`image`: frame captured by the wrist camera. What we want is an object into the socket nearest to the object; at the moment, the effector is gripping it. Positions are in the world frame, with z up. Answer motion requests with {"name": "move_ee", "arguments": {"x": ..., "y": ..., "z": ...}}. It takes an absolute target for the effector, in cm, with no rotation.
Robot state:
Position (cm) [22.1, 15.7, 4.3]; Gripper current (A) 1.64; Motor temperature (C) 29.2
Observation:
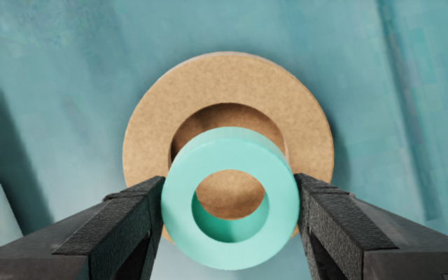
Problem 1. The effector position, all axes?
[22.1, 15.7, 4.3]
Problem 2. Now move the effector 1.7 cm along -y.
{"name": "move_ee", "arguments": {"x": 22.1, "y": 14.0, "z": 4.3}}
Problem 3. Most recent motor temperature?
29.2 C
